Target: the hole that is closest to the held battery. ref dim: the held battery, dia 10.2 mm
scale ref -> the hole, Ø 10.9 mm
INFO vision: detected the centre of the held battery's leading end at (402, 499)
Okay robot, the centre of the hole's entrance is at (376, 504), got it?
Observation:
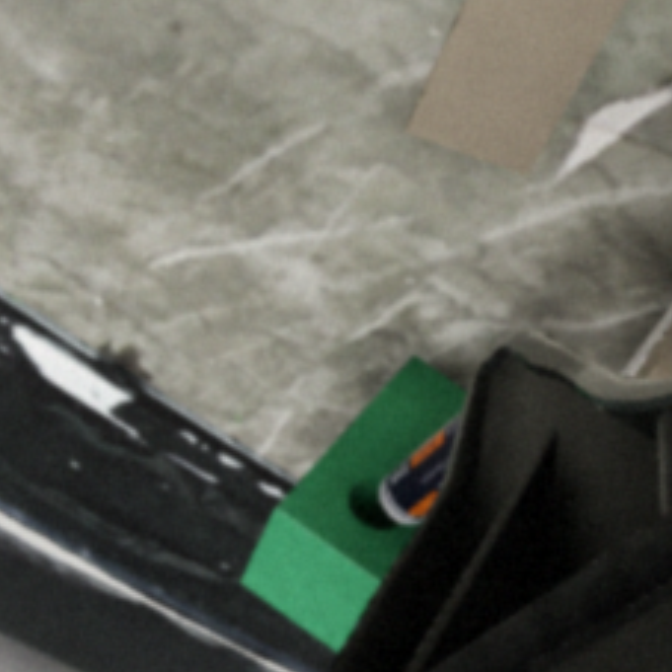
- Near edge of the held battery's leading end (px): (390, 518)
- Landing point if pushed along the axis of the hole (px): (397, 507)

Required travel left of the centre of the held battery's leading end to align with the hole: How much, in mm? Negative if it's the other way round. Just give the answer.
+3

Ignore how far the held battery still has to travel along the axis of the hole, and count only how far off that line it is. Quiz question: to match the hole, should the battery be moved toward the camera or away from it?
Toward it

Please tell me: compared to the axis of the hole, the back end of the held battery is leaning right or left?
Right

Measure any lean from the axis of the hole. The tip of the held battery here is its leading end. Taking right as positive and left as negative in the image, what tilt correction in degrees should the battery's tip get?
12.1°
